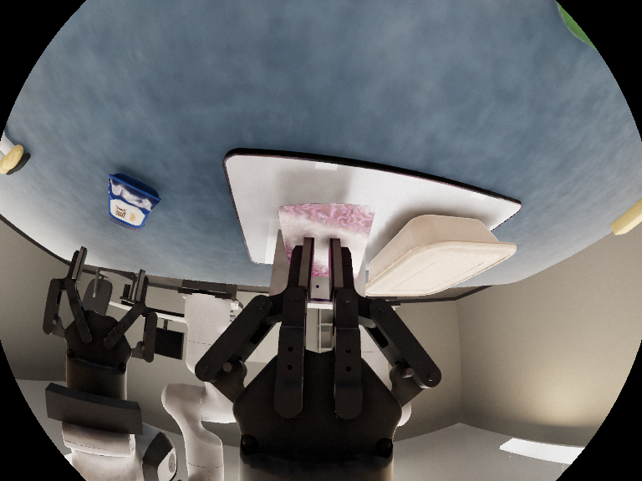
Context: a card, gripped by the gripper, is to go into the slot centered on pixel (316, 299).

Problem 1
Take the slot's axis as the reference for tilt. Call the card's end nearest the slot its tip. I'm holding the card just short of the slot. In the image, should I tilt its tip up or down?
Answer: Up
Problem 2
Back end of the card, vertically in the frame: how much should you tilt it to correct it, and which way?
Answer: 11°, down
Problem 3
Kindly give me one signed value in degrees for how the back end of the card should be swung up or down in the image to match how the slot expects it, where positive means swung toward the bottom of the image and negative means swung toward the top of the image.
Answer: +11°
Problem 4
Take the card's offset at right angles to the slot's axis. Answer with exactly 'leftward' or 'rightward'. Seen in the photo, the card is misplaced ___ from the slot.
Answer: rightward
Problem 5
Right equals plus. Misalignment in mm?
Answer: 6.8 mm
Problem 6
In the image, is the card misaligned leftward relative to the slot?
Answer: No
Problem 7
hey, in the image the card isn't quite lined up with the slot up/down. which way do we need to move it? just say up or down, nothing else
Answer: down
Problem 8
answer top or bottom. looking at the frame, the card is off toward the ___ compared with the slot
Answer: top
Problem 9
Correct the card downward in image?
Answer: Yes
